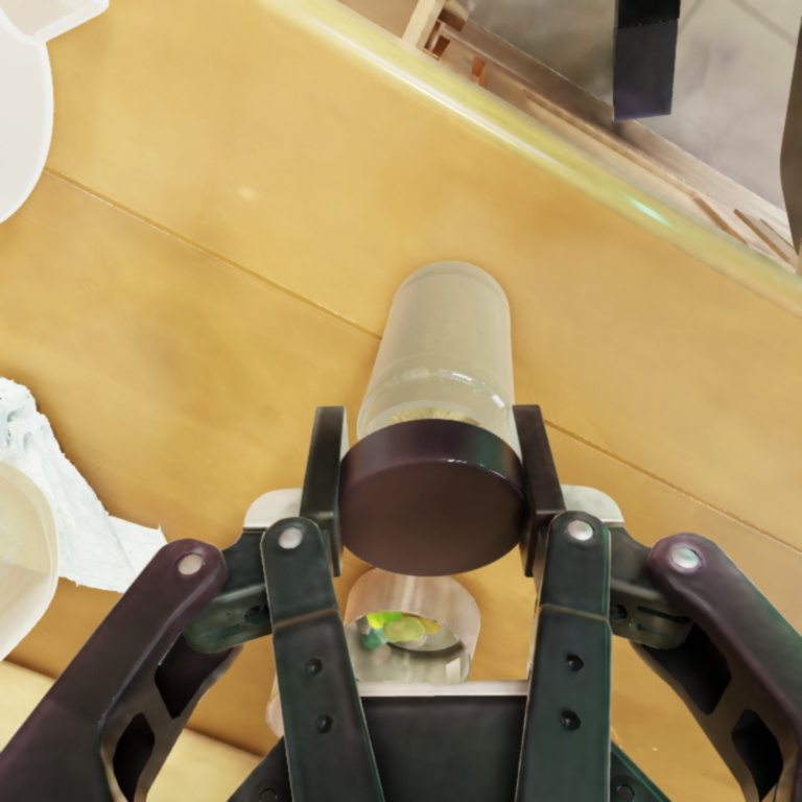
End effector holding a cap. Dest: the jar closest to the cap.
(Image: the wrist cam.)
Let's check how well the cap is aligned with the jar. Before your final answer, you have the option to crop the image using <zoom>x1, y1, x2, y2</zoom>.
<zoom>270, 350, 570, 650</zoom>
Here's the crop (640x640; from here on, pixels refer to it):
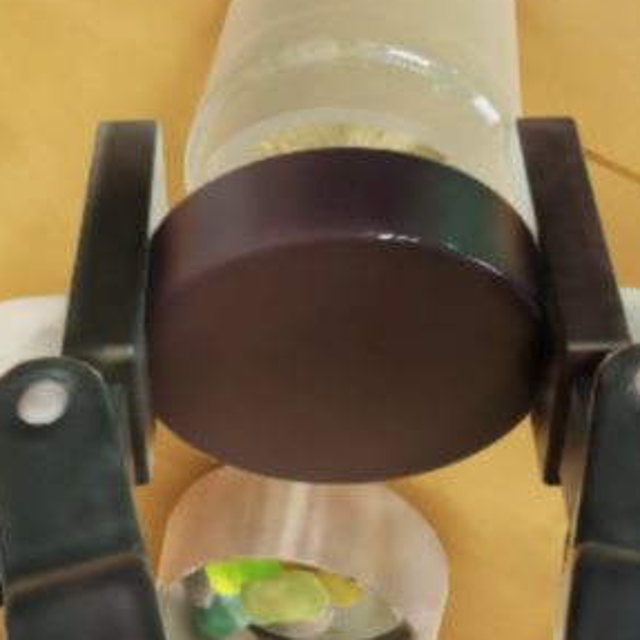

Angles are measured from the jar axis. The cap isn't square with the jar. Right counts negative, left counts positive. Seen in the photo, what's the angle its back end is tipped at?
-6.9°

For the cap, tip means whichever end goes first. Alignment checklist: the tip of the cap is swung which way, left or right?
left

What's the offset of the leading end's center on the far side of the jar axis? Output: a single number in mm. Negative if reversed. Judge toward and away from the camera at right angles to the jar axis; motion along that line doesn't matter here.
-0.1

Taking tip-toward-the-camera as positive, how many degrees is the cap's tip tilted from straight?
10.4 degrees

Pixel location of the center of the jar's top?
(345, 247)

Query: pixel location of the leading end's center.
(339, 285)

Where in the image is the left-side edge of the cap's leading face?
(140, 279)

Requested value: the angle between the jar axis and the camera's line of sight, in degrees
38.6

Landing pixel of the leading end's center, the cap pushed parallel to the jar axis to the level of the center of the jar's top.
(344, 246)
